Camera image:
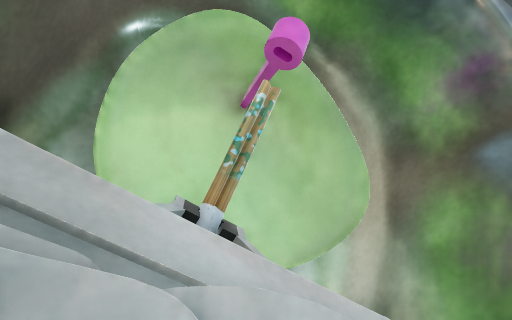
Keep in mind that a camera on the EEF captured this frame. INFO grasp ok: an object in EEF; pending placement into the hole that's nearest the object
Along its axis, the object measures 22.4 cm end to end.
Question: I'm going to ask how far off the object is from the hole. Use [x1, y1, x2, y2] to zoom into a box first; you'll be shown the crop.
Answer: [200, 30, 330, 160]
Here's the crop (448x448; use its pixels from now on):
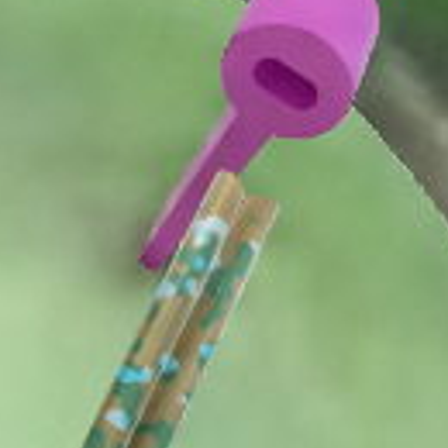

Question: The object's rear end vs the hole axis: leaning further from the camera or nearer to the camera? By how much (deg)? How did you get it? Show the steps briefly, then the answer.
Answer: If it were straight, the object would be seen about 45° from end-on
It's seen about 54° from end-on
Its rear end leans 54 - 45 = 9° further from the camera, so its leading end points nearer to the camera
=> further, 9°

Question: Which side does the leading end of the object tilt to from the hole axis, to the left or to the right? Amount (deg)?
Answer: right, 2°

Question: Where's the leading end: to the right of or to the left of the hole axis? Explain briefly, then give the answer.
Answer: Leading end at (248, 190), hole at (285, 84)
Gap along the axis ≈ 31.5 mm
Pushed straight in, it lands at (291, 87)
Its miss has a component of 6.7 px to the right
Scale that way ≈ 4.88 px/mm
Offset = 6.7 / 4.88 = 1.4 mm
=> right

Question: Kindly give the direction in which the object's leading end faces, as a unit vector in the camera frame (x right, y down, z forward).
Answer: [0.38, -0.84, 0.38]

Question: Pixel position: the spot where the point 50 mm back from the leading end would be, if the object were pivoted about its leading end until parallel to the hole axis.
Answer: (164, 392)
